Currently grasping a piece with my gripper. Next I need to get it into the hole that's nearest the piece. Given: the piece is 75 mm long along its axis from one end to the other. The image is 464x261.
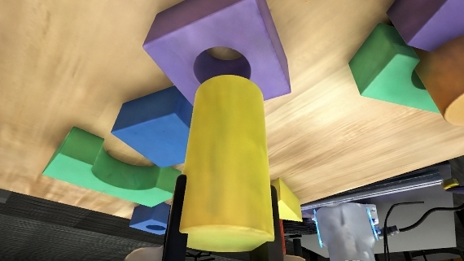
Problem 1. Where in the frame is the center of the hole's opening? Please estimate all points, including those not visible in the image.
(222, 71)
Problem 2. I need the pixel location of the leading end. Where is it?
(229, 100)
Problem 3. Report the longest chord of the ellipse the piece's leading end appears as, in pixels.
68
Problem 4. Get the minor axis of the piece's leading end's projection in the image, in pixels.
47
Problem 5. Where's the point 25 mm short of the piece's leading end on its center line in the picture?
(227, 136)
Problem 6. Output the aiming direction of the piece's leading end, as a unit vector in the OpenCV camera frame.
[0.00, -0.80, 0.60]
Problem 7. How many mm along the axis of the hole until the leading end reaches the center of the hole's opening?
35.0 mm
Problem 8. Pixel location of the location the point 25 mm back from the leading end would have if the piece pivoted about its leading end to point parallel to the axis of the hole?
(226, 136)
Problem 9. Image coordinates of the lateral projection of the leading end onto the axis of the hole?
(217, 110)
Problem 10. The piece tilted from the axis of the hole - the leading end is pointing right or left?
left
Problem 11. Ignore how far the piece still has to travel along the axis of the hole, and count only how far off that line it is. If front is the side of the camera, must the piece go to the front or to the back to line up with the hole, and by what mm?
To the back, 9.4 mm.
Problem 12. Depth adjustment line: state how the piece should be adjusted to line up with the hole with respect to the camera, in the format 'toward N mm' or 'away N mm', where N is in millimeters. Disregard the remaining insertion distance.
away 9.4 mm
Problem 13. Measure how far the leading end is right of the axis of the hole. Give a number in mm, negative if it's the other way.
6.2
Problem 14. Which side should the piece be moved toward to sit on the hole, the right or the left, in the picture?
left
